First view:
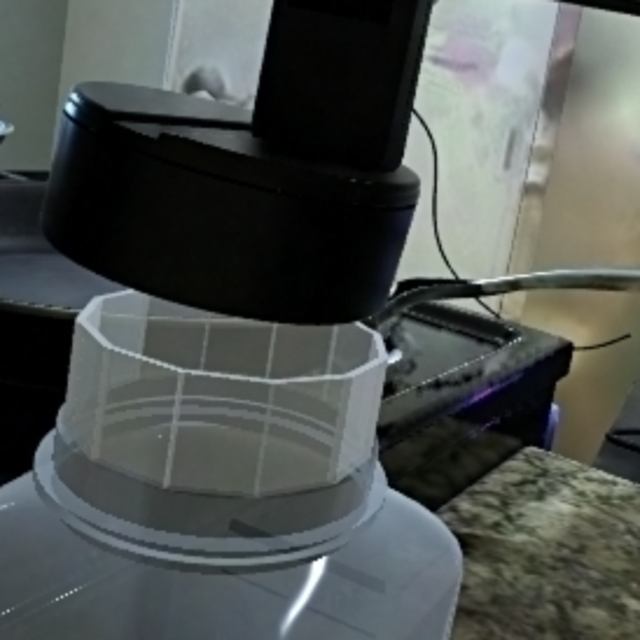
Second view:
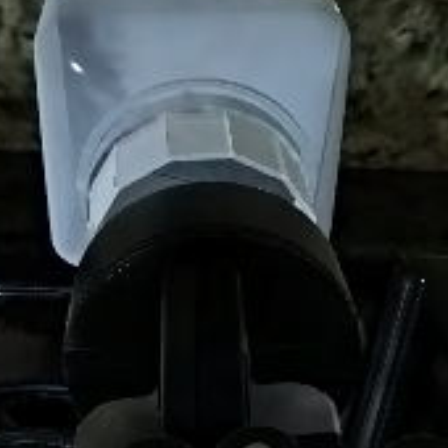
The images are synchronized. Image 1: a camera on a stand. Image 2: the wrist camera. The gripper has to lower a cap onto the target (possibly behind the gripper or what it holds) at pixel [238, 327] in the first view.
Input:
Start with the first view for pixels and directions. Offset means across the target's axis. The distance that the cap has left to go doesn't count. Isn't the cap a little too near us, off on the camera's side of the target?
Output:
No
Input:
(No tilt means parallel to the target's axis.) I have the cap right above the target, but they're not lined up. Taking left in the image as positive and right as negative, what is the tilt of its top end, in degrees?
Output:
-6.1°
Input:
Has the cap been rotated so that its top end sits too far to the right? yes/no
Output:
yes
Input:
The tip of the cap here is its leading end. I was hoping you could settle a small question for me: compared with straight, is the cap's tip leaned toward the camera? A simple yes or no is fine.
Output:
No
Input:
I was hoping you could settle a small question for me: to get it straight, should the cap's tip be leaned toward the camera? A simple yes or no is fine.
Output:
Yes
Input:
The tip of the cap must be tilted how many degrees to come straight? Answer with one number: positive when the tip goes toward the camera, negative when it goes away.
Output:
+2.8°
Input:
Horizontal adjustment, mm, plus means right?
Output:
4 mm
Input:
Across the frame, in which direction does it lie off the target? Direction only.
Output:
left
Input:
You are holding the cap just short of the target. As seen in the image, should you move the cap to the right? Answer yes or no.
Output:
Yes
